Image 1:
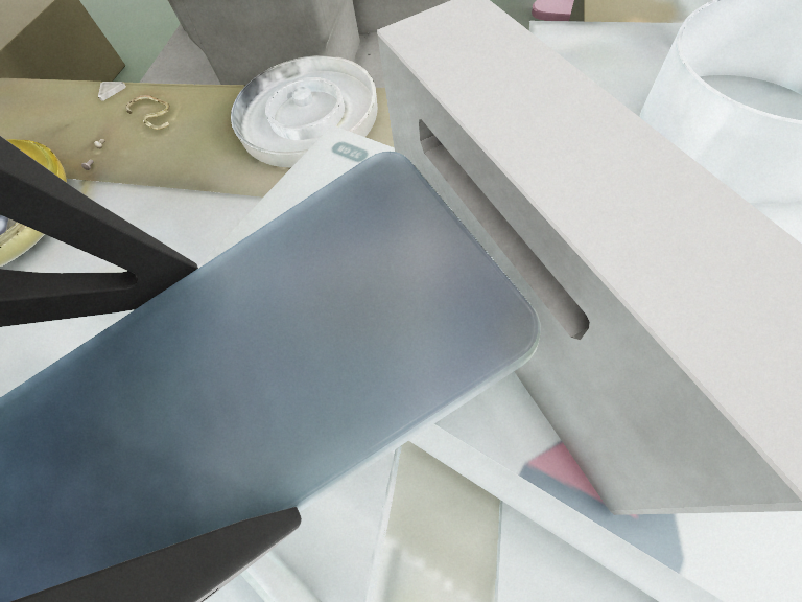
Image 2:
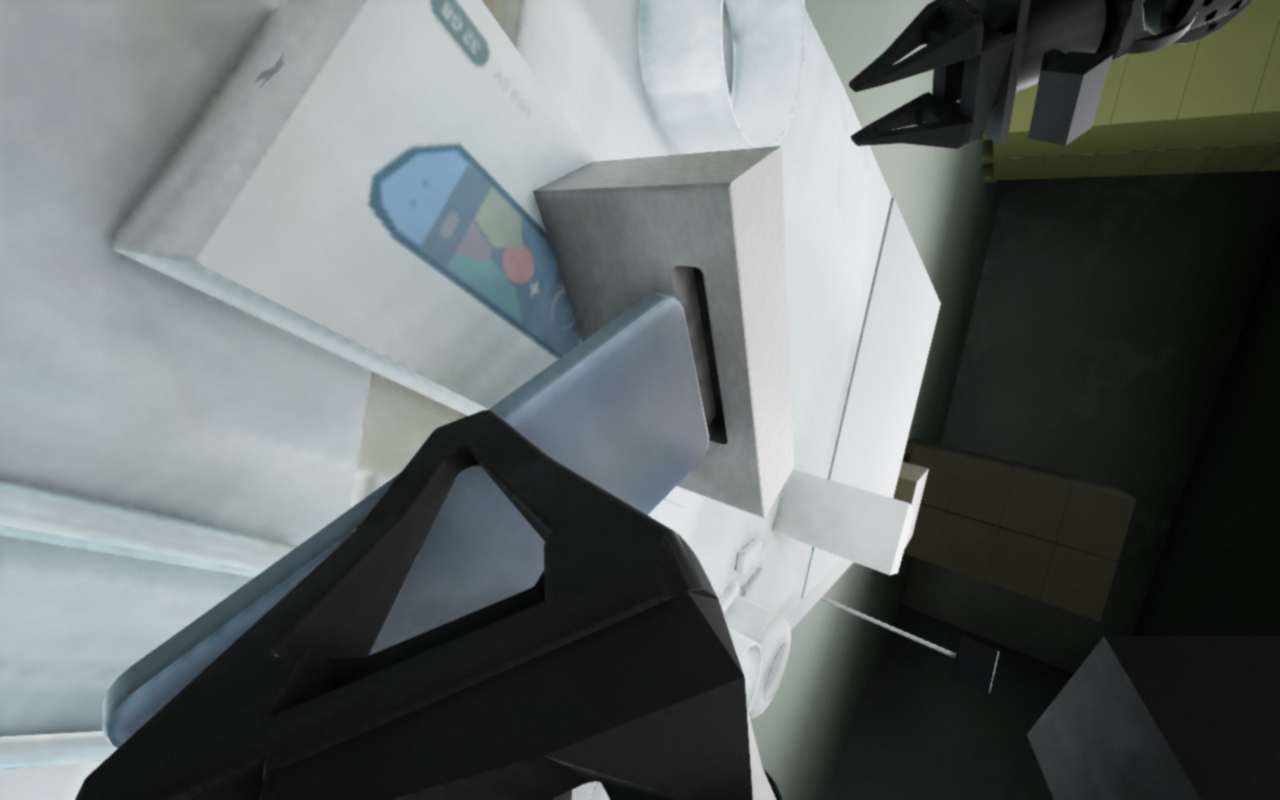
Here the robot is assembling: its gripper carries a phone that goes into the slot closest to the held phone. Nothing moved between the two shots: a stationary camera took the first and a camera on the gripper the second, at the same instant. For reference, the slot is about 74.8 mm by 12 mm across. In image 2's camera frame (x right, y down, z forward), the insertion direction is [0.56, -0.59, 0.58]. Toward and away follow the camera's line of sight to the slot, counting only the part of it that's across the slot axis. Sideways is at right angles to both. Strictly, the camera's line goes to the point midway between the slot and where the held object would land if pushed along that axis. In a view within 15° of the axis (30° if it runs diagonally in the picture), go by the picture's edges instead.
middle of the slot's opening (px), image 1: (488, 217)
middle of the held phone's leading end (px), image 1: (465, 229)
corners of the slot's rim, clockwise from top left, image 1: (418, 115), (593, 322), (576, 344), (420, 148)
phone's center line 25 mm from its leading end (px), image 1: (383, 282)
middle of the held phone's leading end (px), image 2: (691, 375)
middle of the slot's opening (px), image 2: (701, 365)
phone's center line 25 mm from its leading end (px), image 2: (642, 418)
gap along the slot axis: 6.8 mm
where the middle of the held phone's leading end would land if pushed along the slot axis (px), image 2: (700, 364)
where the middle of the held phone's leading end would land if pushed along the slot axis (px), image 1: (488, 218)

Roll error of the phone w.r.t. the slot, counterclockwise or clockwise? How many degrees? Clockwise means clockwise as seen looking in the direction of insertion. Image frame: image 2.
1° clockwise

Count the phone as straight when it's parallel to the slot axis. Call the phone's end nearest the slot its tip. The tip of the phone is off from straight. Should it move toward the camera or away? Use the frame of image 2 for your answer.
away

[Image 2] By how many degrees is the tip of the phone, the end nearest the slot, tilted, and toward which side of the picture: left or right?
6° to the right

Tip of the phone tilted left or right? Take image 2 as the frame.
Right

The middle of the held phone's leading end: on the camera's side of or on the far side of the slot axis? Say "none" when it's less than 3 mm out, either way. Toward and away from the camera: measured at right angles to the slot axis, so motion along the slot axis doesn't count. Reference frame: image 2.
none
